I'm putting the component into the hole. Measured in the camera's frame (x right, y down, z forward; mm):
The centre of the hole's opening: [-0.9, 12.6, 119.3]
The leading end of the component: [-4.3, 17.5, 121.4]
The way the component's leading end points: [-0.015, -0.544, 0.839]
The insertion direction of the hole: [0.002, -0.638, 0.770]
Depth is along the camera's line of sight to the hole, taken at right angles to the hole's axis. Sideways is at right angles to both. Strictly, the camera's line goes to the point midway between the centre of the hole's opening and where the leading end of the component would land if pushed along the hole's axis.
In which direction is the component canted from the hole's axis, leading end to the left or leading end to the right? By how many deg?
Left, 1°

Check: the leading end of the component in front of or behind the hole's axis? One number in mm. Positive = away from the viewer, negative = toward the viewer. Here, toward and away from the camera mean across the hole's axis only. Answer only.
5.3

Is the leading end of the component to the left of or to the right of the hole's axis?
Left

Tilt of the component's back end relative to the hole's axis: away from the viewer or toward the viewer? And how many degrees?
Toward, 7°
